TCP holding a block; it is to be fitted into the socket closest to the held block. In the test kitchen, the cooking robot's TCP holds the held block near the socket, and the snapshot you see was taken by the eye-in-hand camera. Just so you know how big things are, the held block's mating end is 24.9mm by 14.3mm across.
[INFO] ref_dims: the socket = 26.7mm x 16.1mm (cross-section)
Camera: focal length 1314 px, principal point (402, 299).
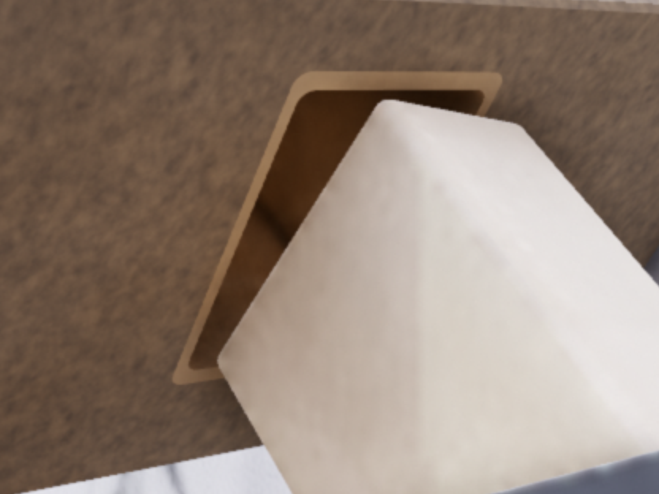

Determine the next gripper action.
Roll the block 10° anticlockwise, as seen from its back end. Shift the block 1.6 mm to the left. Then push it straight in.
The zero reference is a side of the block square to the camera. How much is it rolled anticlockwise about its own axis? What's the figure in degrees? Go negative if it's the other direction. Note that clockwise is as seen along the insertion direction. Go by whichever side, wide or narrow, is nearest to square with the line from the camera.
34
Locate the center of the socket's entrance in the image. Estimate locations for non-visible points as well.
(332, 235)
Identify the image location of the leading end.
(363, 241)
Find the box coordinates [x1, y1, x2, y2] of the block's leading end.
[208, 90, 521, 360]
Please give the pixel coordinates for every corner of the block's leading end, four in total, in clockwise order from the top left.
(378, 90), (521, 119), (351, 360), (208, 360)
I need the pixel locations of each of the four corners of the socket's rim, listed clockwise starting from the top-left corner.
(302, 90), (489, 89), (355, 345), (184, 371)
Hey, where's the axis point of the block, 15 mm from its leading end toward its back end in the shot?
(470, 392)
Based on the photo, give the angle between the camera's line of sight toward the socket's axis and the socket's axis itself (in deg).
55
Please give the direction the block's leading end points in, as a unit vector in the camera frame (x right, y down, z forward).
[-0.49, -0.69, 0.53]
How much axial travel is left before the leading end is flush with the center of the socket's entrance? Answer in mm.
2.3 mm
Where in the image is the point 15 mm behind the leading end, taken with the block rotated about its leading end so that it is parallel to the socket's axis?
(471, 393)
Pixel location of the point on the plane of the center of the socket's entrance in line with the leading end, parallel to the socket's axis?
(348, 220)
